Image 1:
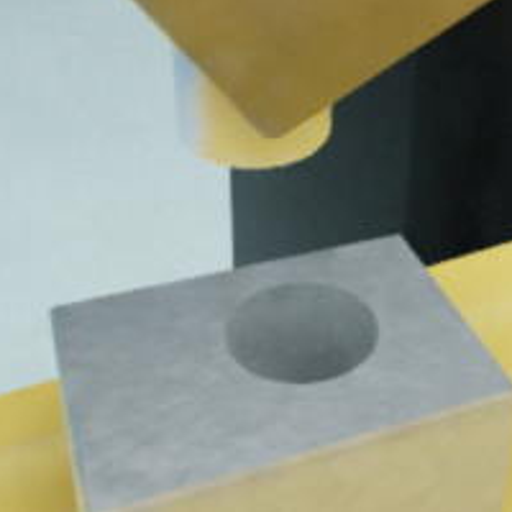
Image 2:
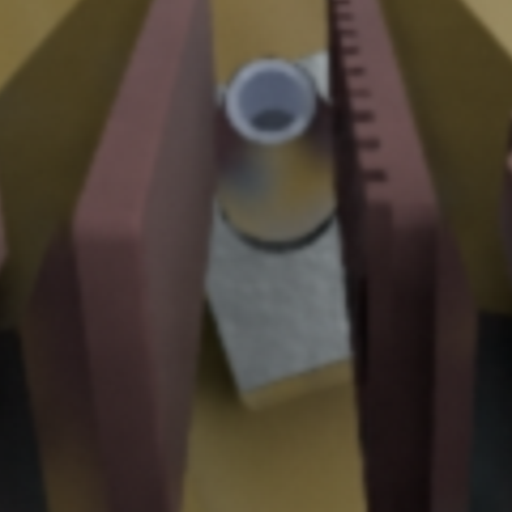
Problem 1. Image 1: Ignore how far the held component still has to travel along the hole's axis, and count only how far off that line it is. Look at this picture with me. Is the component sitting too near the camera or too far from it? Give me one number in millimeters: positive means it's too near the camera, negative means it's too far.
+0.7 mm
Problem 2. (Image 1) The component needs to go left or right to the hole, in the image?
Right
